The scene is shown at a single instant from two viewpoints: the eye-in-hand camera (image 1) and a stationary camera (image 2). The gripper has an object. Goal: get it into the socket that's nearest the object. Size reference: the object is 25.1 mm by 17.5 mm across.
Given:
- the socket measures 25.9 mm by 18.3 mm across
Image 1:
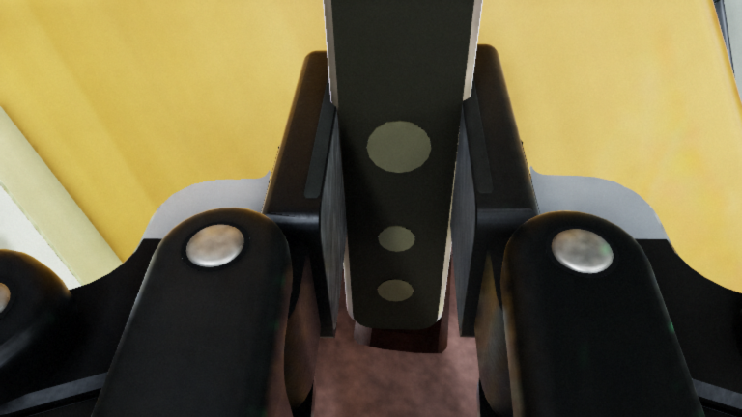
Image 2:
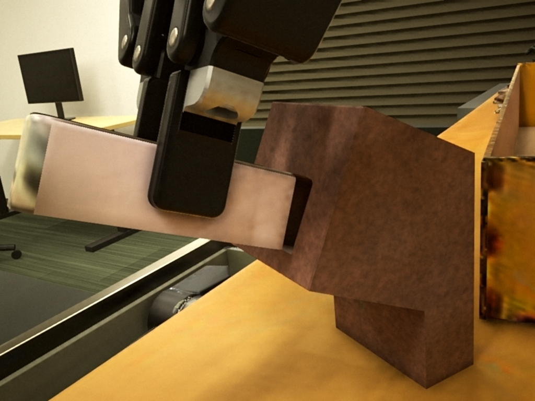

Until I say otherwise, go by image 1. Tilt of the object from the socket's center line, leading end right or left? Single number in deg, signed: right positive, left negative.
0
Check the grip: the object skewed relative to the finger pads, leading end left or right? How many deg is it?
1 degree left
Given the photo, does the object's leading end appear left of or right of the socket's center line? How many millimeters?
2 mm left
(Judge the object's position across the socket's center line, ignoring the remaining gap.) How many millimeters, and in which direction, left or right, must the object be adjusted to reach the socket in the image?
2 mm, right
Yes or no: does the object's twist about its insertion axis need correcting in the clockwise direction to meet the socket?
Yes
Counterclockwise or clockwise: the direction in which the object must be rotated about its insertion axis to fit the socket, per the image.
clockwise
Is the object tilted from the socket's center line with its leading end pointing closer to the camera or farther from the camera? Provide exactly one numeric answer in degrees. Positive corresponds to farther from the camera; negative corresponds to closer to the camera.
-3
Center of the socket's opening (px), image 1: (405, 294)
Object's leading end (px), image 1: (395, 280)
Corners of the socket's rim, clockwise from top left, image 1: (369, 242), (451, 250), (447, 356), (351, 345)
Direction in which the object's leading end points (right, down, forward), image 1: [0.02, 0.72, 0.69]
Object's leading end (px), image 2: (280, 210)
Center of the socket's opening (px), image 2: (288, 211)
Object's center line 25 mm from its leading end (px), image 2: (213, 197)
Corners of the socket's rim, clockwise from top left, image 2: (285, 170), (314, 178), (291, 254), (265, 240)
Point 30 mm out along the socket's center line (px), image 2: (210, 190)
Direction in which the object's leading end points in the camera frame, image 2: [0.84, 0.17, 0.51]
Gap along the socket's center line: 4 mm
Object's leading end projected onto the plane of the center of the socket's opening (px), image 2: (291, 212)
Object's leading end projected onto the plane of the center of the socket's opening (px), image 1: (394, 292)
